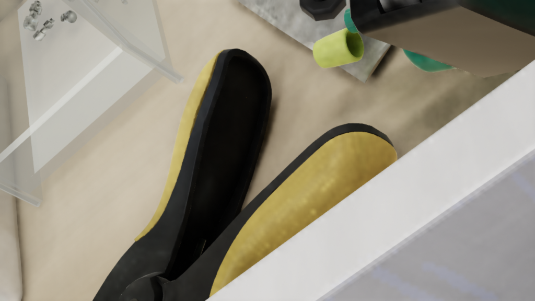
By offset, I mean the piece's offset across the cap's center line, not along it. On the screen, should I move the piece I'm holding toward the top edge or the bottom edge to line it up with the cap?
bottom
